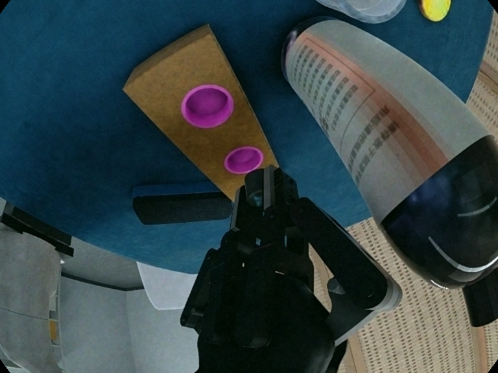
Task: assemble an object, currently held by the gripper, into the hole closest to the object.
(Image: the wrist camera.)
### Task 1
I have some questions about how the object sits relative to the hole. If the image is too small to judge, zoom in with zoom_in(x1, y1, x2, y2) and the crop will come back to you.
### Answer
zoom_in(190, 120, 290, 220)
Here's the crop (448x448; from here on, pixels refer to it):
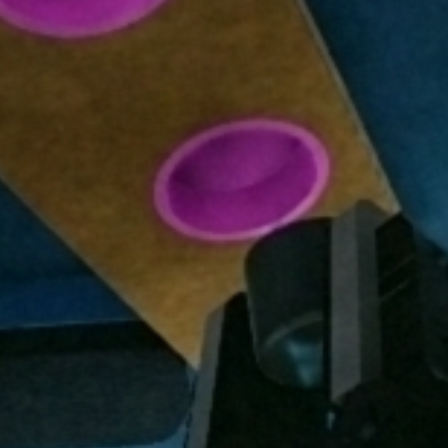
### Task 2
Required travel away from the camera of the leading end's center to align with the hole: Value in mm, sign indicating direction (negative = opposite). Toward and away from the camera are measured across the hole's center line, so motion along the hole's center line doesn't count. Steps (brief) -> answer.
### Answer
Leading end at (311, 260), hole at (242, 184)
Gap along the axis ≈ 21.7 mm
Pushed straight in, it lands at (281, 164)
Its miss has a component of 8.0 px nearer to the camera
Scale that way ≈ 3.66 px/mm
Offset = 8.0 / 3.66 = 2.2 mm
Answer: 2.2
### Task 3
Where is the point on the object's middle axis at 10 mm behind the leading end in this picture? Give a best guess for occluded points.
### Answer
(321, 310)
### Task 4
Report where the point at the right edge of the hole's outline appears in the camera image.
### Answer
(316, 162)
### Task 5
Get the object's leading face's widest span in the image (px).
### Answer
138
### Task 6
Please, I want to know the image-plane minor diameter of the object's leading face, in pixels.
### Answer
80
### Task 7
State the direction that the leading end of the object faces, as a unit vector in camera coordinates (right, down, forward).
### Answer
[-0.13, -0.82, 0.56]
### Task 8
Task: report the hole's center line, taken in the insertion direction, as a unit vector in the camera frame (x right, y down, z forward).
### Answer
[-0.21, -0.81, 0.55]
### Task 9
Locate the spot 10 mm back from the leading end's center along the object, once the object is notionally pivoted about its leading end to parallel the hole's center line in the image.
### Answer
(326, 310)
